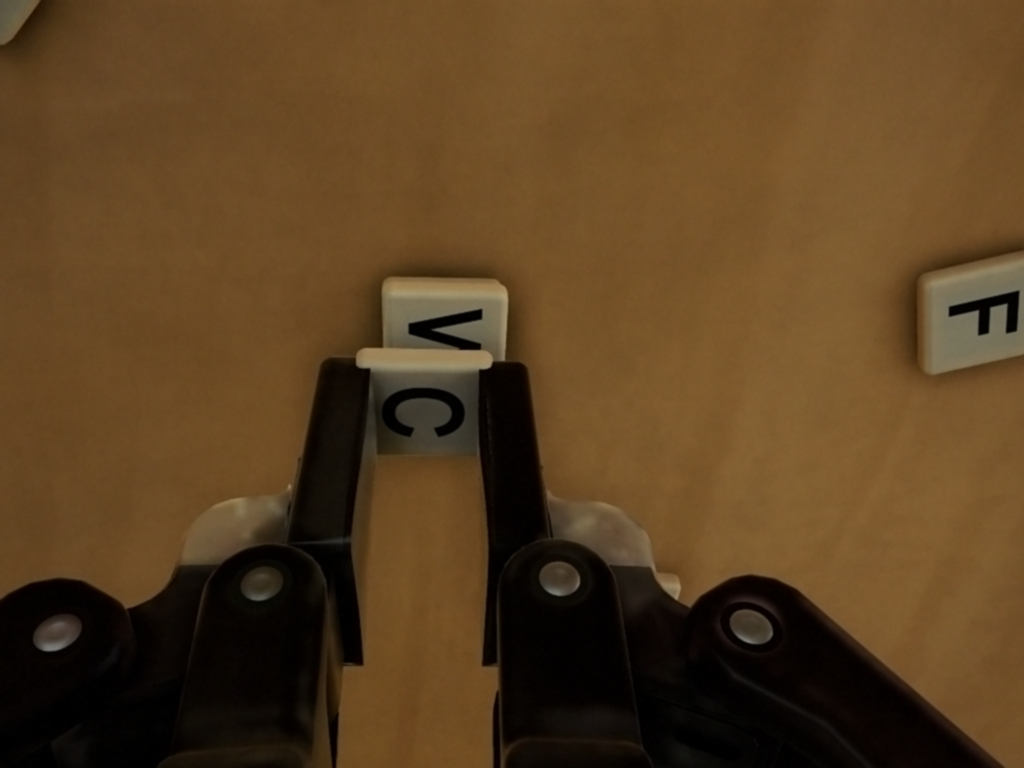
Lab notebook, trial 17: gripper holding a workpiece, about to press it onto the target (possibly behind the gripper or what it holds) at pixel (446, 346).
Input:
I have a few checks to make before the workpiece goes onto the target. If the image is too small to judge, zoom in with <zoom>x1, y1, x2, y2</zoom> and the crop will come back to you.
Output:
<zoom>310, 220, 570, 480</zoom>
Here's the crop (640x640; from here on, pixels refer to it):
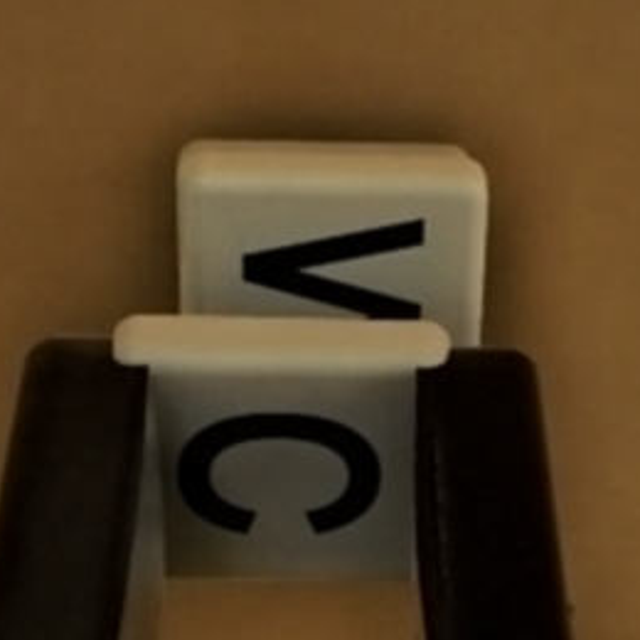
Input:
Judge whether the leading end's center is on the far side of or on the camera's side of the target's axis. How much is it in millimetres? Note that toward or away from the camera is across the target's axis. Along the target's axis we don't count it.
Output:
0.1 mm to the camera's side
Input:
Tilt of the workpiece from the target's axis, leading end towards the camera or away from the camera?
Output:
towards
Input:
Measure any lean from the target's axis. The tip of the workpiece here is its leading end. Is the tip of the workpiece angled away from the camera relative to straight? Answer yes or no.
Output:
no
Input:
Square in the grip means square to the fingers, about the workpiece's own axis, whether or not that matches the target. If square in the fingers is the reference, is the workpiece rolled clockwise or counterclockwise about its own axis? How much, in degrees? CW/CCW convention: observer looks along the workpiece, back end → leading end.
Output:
1.0 deg clockwise
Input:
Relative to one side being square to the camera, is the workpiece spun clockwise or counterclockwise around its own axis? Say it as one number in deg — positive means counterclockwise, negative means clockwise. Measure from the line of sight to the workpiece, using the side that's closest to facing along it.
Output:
0.3
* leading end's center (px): (281, 428)
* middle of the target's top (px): (334, 311)
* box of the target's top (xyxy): [182, 176, 490, 435]
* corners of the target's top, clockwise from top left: (182, 176), (490, 183), (476, 435), (188, 431)
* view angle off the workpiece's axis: 45.2 deg
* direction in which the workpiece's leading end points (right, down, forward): [-0.05, -0.70, 0.71]
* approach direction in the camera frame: [-0.05, -0.56, 0.83]
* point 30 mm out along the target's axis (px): (332, 608)
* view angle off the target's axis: 31.6 deg
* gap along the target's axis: 13.4 mm
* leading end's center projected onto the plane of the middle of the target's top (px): (286, 308)
